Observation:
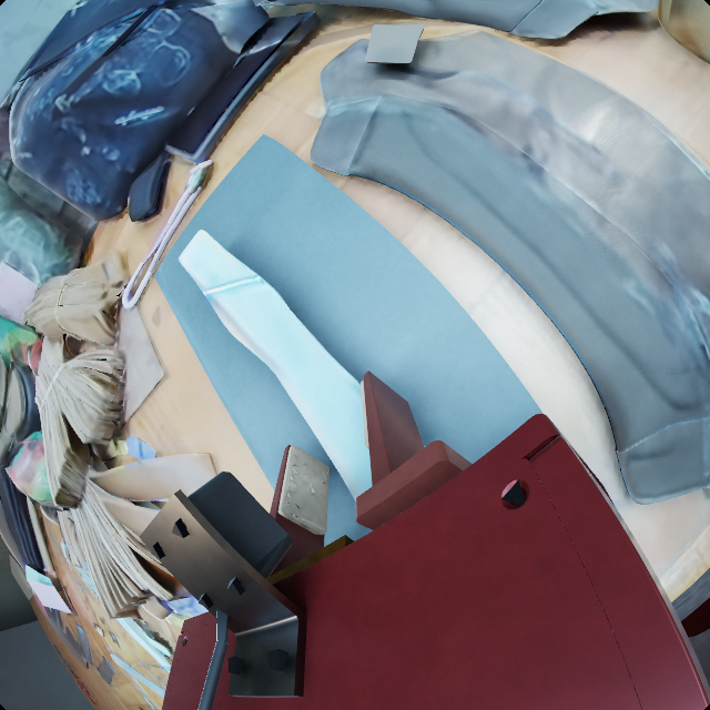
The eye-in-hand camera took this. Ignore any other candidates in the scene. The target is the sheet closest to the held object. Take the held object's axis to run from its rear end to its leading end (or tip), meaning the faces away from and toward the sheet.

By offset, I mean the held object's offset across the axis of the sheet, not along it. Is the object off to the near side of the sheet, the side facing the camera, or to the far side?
far
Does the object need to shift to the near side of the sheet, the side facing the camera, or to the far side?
near
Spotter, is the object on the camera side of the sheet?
No
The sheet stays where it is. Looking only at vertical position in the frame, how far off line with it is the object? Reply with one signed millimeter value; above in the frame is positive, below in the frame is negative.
+16 mm
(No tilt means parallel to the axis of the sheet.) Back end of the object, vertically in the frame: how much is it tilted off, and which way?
8°, down
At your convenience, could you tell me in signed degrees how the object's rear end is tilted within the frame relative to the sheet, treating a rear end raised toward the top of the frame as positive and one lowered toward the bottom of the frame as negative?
-8°
